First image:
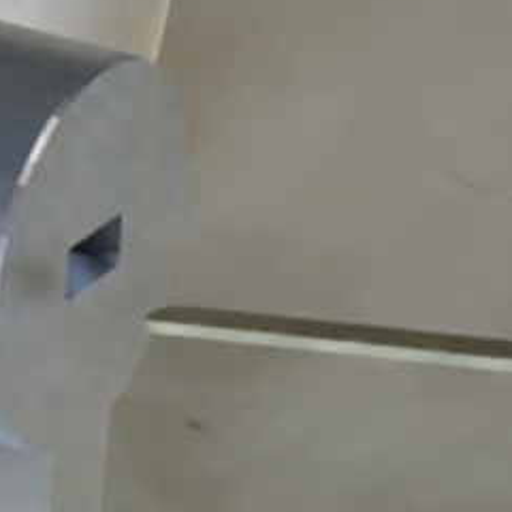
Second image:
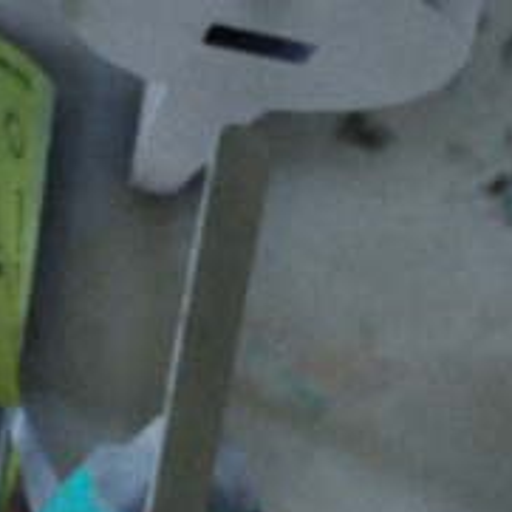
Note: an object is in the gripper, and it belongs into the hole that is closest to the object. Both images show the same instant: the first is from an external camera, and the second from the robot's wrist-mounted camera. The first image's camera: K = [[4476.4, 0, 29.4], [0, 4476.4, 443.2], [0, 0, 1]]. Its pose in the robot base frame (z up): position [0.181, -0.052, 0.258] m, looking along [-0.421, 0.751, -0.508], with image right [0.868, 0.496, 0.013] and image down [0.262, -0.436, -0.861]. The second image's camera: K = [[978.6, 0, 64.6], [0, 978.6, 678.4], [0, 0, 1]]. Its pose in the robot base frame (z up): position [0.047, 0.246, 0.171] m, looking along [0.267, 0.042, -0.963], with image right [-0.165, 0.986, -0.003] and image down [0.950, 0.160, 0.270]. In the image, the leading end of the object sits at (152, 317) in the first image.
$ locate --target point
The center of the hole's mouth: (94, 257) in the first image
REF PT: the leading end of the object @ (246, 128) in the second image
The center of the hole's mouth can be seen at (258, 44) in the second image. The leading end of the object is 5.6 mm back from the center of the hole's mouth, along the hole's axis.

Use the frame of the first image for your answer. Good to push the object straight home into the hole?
Not yet. Swing the object's tail end 8° down in the image and 6° away from the camera, pivoting on its leading end. Roll it 8° counterclockwise, as seen from its tail end. Shift the object 3.8 mm up in the image and 3.5 mm towards the camera. Then slide it straight in.
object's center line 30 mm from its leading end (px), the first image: (454, 350)
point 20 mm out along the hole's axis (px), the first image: (294, 313)
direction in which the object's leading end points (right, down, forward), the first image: [-0.85, -0.11, 0.51]
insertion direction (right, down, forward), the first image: [-0.87, -0.26, 0.42]
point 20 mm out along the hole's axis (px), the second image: (213, 276)
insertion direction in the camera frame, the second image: [0.16, -0.95, -0.27]
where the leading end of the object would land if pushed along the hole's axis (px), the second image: (258, 64)
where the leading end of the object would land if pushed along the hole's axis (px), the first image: (98, 302)
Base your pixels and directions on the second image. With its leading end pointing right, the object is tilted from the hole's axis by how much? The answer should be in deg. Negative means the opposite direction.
-1
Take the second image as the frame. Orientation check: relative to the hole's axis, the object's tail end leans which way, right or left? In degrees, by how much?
right, 1°
